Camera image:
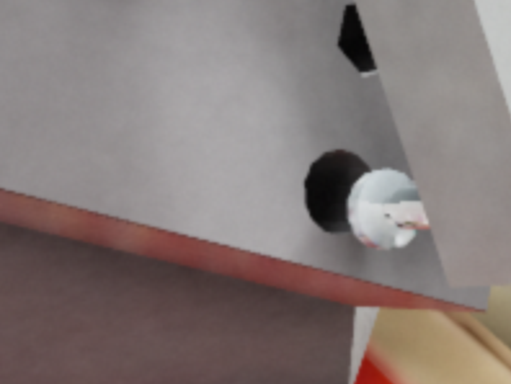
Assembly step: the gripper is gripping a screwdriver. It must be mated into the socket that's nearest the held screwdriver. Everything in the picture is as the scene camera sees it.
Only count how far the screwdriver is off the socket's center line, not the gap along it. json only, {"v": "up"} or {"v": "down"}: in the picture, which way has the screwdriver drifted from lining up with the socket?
{"v": "down"}
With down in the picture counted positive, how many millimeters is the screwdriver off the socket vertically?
2 mm
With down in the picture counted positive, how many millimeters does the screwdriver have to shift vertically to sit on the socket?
-2 mm
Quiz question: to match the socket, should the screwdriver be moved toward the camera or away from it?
Toward it
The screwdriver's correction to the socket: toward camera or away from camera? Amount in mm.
Toward camera, 2 mm.
